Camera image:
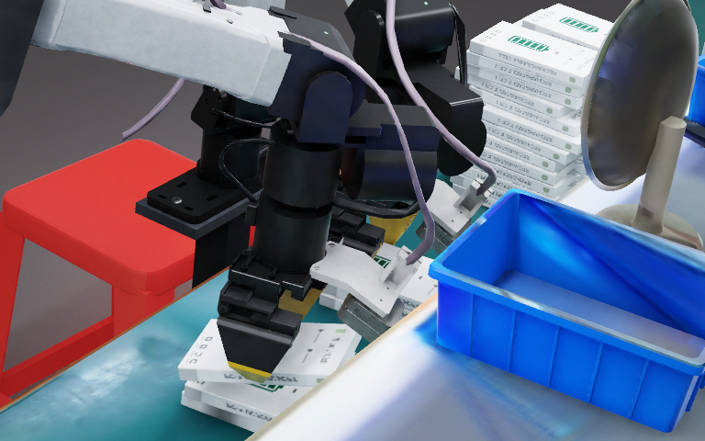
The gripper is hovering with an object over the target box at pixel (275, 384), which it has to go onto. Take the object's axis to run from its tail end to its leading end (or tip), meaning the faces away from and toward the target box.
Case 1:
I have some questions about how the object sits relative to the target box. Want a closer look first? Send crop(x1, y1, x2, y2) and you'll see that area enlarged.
crop(110, 111, 440, 441)
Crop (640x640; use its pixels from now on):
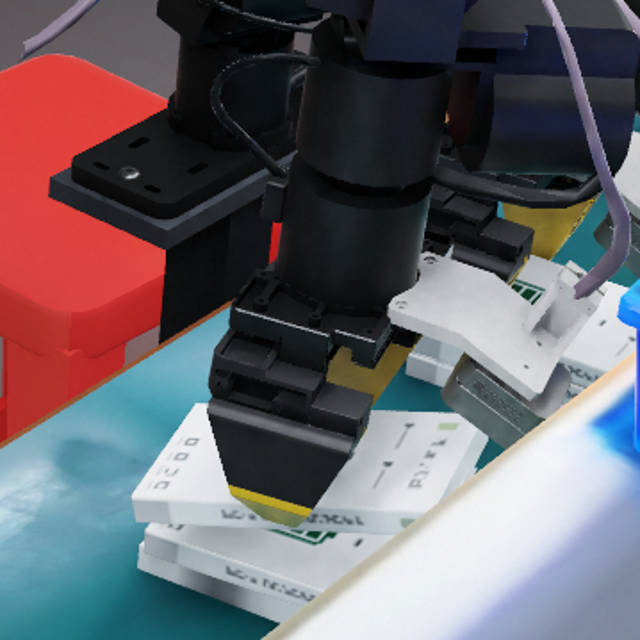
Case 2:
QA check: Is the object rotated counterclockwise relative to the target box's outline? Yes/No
Yes
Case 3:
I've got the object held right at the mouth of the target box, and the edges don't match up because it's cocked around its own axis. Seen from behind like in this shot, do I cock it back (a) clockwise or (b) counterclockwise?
a
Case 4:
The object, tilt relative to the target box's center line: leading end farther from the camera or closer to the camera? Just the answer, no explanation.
closer
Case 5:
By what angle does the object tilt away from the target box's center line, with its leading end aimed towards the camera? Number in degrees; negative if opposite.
+4
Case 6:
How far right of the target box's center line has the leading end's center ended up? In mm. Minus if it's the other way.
-5.1
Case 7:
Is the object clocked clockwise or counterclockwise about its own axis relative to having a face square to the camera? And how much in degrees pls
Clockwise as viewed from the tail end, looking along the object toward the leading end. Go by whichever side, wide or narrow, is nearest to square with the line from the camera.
23° clockwise
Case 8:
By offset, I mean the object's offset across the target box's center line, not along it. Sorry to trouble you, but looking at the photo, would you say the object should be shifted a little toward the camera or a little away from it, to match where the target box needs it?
away
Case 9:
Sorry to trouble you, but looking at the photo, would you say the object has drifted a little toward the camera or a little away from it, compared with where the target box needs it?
toward
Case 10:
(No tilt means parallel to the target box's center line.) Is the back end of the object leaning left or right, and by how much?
Left, 13°
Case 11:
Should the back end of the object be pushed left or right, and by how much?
Right, 13°
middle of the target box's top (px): (320, 530)
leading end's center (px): (314, 481)
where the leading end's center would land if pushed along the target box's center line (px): (304, 567)
